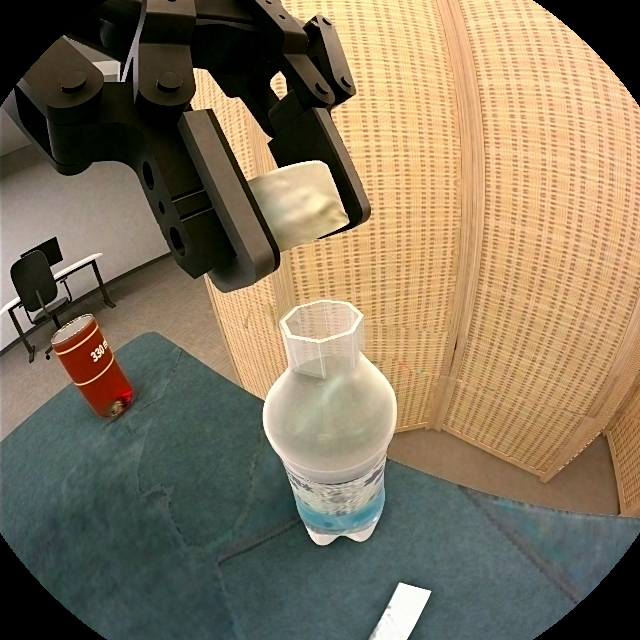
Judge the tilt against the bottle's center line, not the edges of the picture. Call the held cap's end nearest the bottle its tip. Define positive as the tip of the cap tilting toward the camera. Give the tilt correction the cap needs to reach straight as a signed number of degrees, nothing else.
-6.5

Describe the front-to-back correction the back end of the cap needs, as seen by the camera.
Leaning toward the camera

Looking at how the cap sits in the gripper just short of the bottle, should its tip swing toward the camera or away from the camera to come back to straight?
Its tip should swing 6.5° away from the camera.

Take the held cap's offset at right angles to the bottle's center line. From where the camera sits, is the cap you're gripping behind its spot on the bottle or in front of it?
In front

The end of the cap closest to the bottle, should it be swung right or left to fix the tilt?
It should be swung left.

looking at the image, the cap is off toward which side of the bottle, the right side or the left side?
the left side

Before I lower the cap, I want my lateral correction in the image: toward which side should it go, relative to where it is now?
The right.
